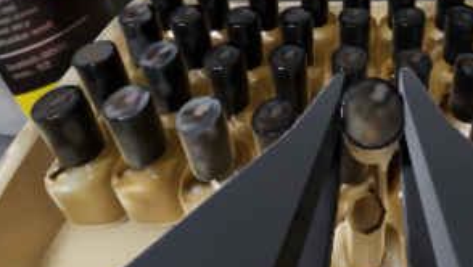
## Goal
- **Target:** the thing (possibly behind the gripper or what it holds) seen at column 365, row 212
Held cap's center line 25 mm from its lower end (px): (372, 115)
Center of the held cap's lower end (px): (372, 133)
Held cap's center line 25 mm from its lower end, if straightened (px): (373, 72)
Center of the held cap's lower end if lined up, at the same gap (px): (366, 167)
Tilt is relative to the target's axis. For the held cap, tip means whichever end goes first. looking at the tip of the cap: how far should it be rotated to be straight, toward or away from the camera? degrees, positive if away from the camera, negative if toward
-25°
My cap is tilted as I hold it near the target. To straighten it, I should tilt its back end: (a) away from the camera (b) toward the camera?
a
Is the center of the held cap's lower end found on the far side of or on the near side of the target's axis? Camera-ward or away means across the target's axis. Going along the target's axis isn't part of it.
Far side
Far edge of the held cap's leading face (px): (372, 104)
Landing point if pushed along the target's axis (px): (371, 177)
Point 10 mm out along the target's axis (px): (366, 193)
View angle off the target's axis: 25 deg
